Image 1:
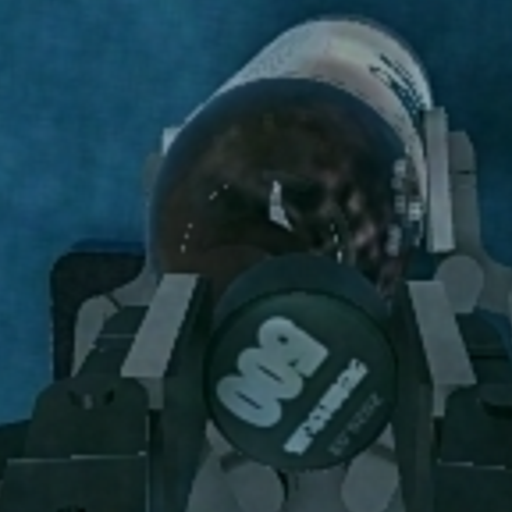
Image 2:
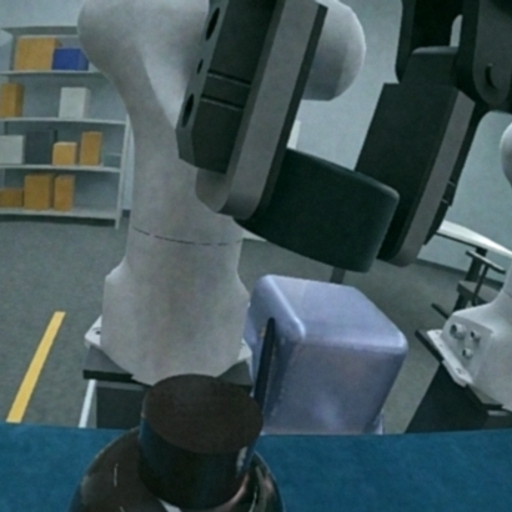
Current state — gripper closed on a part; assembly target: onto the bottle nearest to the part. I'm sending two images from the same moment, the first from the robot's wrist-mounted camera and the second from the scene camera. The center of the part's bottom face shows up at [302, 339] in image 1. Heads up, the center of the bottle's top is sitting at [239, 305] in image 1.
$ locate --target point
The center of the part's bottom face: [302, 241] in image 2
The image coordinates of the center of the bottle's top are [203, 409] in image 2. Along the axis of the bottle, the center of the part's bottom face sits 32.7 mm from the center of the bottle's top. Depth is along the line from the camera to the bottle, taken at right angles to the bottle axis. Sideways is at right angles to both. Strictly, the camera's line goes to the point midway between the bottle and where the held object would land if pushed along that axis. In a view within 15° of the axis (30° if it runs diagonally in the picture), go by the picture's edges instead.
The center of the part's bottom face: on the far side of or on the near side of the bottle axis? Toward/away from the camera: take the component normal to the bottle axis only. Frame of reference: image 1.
Near side
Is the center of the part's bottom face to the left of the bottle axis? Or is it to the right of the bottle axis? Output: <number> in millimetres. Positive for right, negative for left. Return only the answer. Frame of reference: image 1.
11.8
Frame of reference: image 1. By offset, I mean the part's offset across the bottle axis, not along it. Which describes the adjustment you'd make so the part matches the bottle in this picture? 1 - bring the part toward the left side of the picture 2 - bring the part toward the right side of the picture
1
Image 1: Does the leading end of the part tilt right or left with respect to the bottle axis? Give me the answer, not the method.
Left
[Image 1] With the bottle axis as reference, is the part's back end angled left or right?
Right
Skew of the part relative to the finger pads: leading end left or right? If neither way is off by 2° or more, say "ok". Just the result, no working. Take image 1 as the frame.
ok
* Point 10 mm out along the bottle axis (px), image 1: [228, 326]
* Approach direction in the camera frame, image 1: [0.14, -0.24, 0.96]
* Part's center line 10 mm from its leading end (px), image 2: [319, 192]
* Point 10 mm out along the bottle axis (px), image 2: [212, 366]
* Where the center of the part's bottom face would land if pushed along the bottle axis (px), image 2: [263, 381]
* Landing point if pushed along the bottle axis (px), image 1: [326, 266]
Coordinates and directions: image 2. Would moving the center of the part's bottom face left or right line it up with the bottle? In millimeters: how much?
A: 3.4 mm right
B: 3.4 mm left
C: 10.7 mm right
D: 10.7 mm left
D
